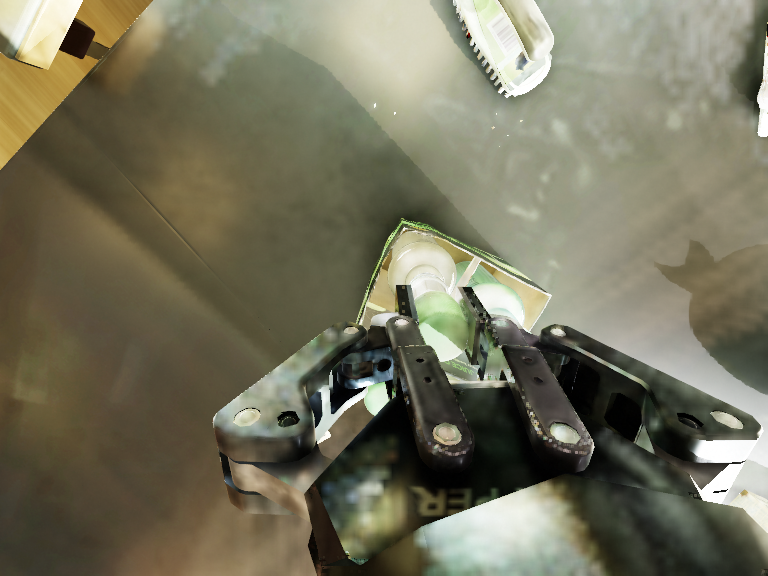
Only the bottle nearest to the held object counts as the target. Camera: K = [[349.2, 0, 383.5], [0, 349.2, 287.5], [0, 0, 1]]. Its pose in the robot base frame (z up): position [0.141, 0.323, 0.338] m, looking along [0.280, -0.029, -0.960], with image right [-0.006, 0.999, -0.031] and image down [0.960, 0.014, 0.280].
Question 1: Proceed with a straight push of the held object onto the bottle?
No. Tilt the held object's rear end 7° towards the camera, pivoting on its leading end. Then push it straight on.
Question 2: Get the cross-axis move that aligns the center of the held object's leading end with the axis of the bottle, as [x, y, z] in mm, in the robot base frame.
[1.5, 0.3, 0.0]
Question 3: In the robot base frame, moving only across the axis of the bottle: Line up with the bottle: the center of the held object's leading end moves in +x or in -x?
+x
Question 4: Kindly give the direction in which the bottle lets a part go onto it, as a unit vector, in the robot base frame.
[0.00, 0.00, -1.00]
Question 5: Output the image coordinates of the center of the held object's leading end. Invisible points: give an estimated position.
[433, 313]
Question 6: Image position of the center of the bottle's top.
[431, 307]
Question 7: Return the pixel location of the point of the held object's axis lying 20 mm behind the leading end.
[440, 335]
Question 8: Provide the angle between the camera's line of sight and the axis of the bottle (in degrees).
20°
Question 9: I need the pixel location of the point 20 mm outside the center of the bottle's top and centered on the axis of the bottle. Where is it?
[435, 322]
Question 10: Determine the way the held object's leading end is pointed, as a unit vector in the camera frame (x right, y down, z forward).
[-0.02, -0.39, 0.92]
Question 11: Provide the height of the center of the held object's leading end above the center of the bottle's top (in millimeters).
13.1 mm
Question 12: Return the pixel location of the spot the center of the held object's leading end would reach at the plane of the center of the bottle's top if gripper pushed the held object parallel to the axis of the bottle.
[431, 305]
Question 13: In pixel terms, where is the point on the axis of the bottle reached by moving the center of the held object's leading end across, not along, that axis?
[434, 316]
